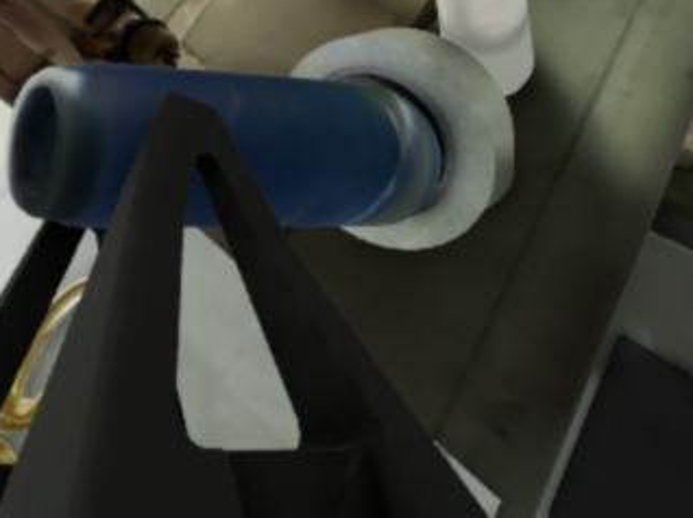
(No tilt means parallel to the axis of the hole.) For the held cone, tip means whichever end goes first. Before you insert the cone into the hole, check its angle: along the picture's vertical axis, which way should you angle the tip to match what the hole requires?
Up

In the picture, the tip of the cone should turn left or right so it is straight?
left

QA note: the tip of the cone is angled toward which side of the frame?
Right

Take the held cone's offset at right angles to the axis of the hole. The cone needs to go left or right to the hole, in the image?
Left
